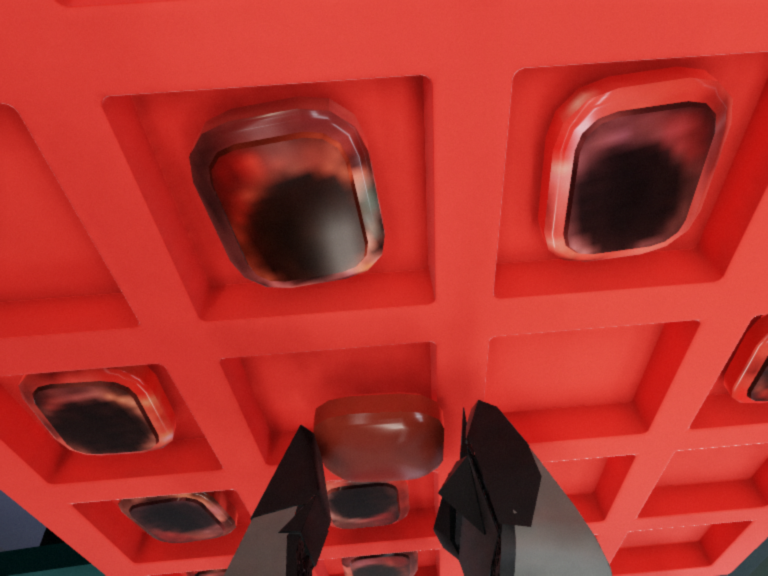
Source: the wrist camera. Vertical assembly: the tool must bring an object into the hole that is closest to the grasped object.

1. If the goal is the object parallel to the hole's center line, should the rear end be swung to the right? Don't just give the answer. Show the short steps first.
Leading end at (380,423)
10 mm back along its center line: (381,459)
If it were straight, that would be at (383,457)
The difference has a component of 1.9 px to the left
At about 3.9 px/mm, that's 1.9 / 3.9 = 0.5 mm
Its rear end leans asin(0.5 / 10) = 3° that way, so its leading end points to the right
Answer: yes
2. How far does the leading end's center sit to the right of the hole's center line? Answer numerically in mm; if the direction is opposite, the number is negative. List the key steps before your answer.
Leading end at (380,423), hole at (341,411)
Gap along the axis ≈ 2.8 mm
Pushed straight in, it lands at (379,414)
Its miss has a component of 38.1 px to the right
Scale that way ≈ 3.7 px/mm
Offset = 38.1 / 3.7 = 10.3 mm
Answer: 10.3
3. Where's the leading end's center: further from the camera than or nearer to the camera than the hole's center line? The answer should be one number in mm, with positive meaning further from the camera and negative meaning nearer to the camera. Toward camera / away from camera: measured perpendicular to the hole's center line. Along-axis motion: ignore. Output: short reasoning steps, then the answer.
Leading end at (380,423), hole at (341,411)
Gap along the axis ≈ 2.8 mm
Pushed straight in, it lands at (379,414)
Its miss has a component of 5.4 px further from the camera
Scale that way ≈ 2.08 px/mm
Offset = 5.4 / 2.08 = 2.6 mm
Answer: 2.6
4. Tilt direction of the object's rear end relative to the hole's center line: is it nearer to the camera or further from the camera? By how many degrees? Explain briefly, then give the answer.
Leading end at (380,423)
10 mm back along its center line: (381,459)
If it were straight, that would be at (383,457)
The difference has a component of 2.1 px further from the camera
At about 1.96 px/mm, that's 2.1 / 1.96 = 1.1 mm
Its rear end leans asin(1.1 / 10) = 6° that way, so its leading end points nearer to the camera
Answer: further, 6°
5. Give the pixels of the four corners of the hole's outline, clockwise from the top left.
(217,360), (439,338), (437,451), (265,469)
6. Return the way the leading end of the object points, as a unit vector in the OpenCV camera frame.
[-0.02, -0.77, 0.64]
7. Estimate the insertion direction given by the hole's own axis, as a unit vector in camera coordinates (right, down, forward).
[-0.07, -0.69, 0.72]
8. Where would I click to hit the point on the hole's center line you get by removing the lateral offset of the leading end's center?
(341,420)
